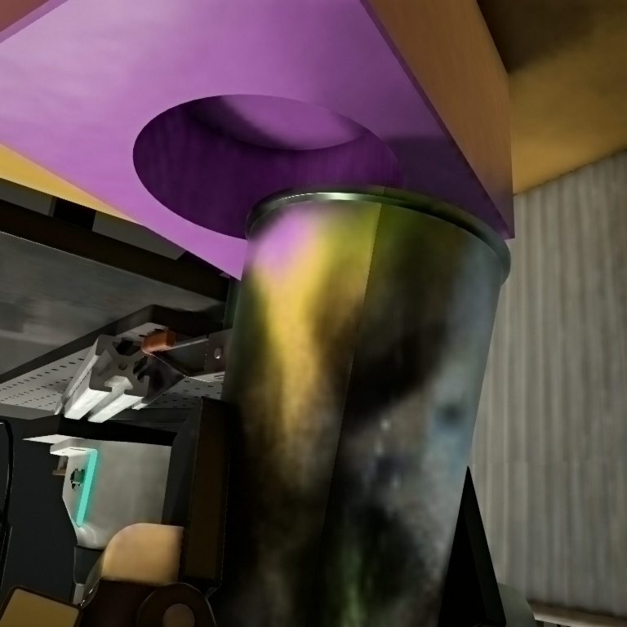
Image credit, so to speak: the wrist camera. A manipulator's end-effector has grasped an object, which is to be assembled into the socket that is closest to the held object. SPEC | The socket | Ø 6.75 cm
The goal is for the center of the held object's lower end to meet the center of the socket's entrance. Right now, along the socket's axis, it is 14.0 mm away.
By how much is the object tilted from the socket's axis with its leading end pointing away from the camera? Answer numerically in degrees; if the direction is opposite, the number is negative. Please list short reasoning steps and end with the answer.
If it were straight, the object would be seen about 65° from end-on
It's seen about 66° from end-on
Its rear end leans 66 - 65 = 1° further from the camera, so its leading end points nearer to the camera
So: -1
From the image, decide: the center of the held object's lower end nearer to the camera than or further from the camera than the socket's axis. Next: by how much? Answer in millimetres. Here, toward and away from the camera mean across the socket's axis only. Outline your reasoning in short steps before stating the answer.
Leading end at (373, 252), socket at (269, 185)
Gap along the axis ≈ 14.0 mm
Pushed straight in, it lands at (376, 204)
Its miss has a component of 11.3 px further from the camera
Scale that way ≈ 2.01 px/mm
Offset = 11.3 / 2.01 = 5.6 mm
So: Further, 5.6 mm
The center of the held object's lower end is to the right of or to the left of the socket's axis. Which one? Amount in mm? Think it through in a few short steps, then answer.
Leading end at (373, 252), socket at (269, 185)
Gap along the axis ≈ 14.0 mm
Pushed straight in, it lands at (376, 204)
Its miss has a component of 107.2 px to the right
Scale that way ≈ 3.87 px/mm
Offset = 107.2 / 3.87 = 27.7 mm
So: Right, 27.7 mm
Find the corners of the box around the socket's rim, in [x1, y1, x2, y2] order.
[133, 94, 404, 244]
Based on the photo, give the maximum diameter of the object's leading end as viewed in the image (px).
267 px
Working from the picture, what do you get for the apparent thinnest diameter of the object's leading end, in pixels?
110 px
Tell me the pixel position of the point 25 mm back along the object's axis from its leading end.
(357, 346)
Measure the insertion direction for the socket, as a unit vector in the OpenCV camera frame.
[0.07, -0.94, 0.33]
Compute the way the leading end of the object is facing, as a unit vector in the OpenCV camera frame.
[0.19, -0.94, 0.29]
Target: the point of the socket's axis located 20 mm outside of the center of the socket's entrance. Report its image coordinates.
(261, 256)
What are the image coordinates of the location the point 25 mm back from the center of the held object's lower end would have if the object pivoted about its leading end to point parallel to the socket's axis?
(369, 347)
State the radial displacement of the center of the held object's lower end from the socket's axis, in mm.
28.3 mm
